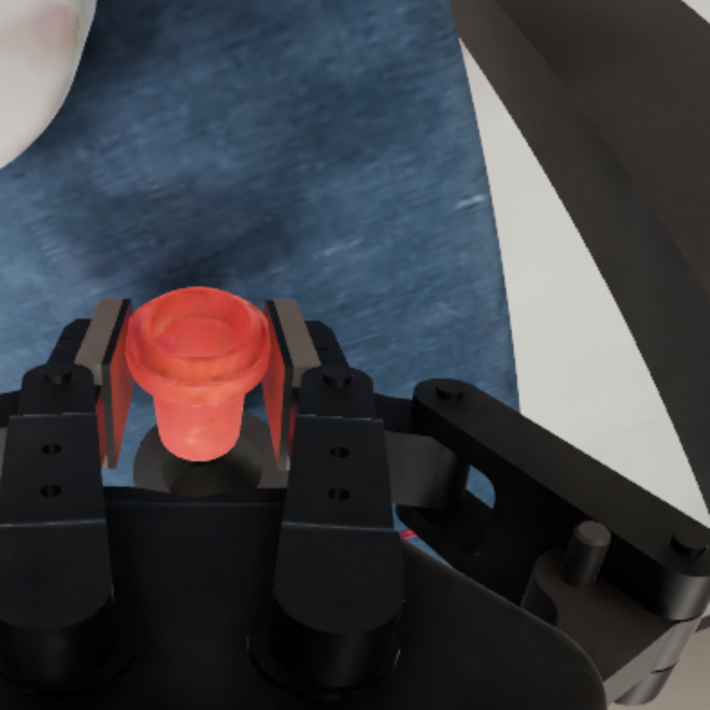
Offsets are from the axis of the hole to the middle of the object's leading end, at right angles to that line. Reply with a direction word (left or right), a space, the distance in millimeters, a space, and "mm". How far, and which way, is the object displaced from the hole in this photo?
left 3.1 mm
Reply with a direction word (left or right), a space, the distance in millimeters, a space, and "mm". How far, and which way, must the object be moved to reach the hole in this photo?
right 3.1 mm
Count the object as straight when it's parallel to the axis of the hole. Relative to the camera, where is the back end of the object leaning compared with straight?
Away from the camera
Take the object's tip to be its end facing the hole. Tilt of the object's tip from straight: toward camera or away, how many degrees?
Toward, 9°
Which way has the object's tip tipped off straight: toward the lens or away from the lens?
Toward the lens, by 9°.
